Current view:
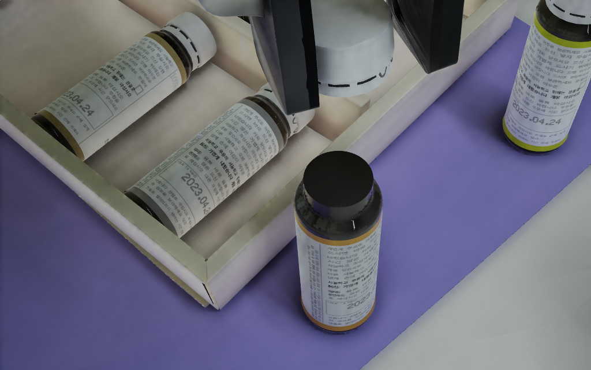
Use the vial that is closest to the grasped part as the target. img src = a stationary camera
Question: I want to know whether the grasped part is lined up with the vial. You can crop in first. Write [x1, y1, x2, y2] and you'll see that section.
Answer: [160, 0, 500, 340]
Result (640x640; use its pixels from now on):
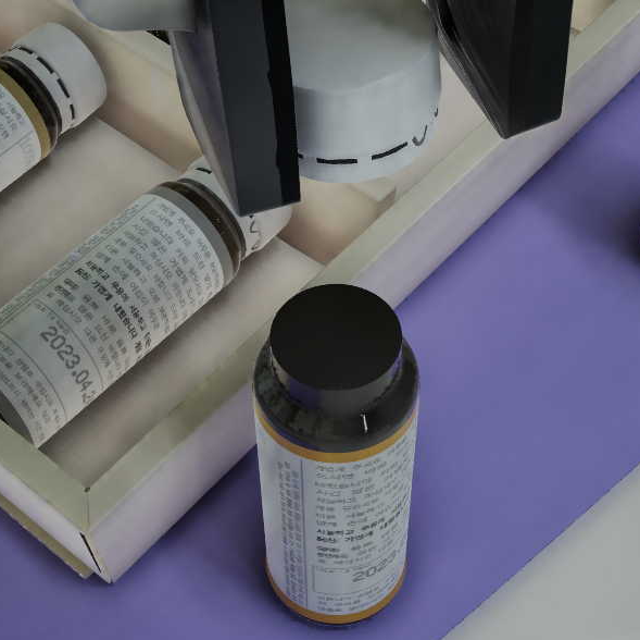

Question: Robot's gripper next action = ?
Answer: Swing the grasped part's top 4 deg right and 6 deg toward the camera, pivoting on its leading end. Shift the grasped part 1.3 mm left and 4.9 mm toward the camera. Then slide it straight on.

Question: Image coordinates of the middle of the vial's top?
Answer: (335, 335)

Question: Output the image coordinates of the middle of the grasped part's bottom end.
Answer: (348, 125)

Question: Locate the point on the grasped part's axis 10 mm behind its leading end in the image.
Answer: (343, 56)

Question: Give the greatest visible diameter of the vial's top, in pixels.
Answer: 132 px

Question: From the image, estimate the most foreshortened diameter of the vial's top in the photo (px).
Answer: 107 px

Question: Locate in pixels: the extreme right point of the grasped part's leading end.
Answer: (436, 120)

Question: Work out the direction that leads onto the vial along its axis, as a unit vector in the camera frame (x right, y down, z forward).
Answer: [0.04, 0.58, 0.81]

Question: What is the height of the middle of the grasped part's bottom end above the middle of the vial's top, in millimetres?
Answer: 35.7 mm

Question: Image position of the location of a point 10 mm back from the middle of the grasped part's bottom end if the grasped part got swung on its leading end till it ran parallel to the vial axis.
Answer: (349, 62)

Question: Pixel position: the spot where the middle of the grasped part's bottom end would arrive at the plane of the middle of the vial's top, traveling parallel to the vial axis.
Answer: (345, 307)

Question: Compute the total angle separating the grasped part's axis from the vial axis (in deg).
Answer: 7 deg
